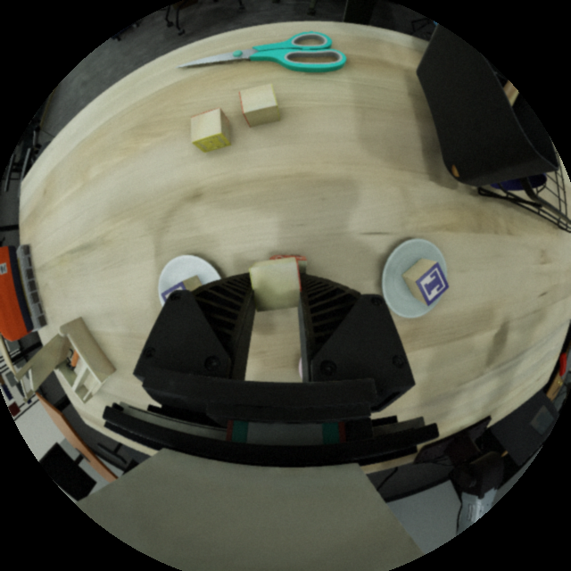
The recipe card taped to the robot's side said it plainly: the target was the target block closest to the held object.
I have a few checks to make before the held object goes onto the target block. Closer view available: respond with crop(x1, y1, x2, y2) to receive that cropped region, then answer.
crop(240, 220, 340, 320)
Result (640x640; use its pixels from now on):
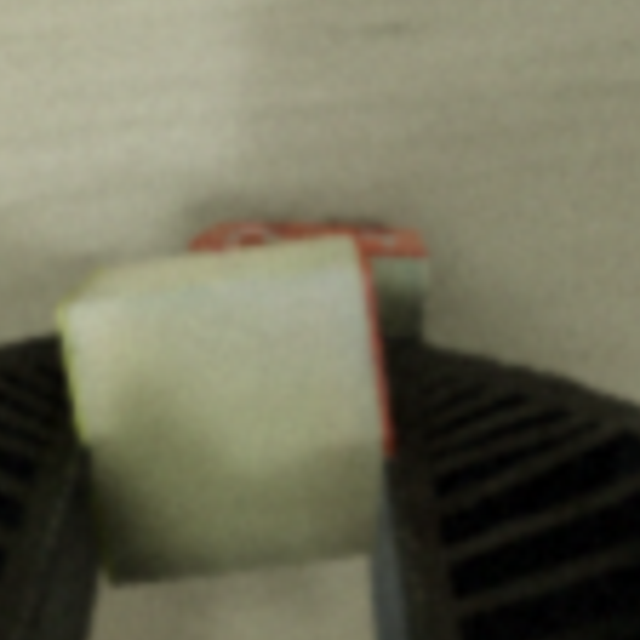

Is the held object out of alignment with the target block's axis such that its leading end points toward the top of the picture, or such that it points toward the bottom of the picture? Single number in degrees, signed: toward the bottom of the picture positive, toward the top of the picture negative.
0

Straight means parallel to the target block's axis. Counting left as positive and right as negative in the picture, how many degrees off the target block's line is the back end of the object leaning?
-3°

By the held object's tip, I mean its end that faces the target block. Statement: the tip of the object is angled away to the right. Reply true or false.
false

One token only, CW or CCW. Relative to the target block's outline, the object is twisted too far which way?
CCW

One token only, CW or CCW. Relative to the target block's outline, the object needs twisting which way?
CW

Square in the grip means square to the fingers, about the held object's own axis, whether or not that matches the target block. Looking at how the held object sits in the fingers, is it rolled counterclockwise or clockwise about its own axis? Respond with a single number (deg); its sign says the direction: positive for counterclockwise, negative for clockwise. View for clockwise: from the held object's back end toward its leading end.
9

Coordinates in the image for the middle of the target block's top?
(304, 369)

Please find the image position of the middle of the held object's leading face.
(245, 370)

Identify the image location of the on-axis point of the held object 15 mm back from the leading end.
(239, 399)

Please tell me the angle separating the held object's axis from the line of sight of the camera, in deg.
12 deg

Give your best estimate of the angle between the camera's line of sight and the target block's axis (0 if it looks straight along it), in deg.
12 deg

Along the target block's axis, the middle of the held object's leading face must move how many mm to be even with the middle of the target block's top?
Hard to tell when looking along the axis: about 2 to 19 mm. A side view would settle it.

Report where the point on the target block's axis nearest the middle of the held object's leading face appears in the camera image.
(301, 381)

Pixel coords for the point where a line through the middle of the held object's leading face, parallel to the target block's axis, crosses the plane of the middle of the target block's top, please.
(250, 359)
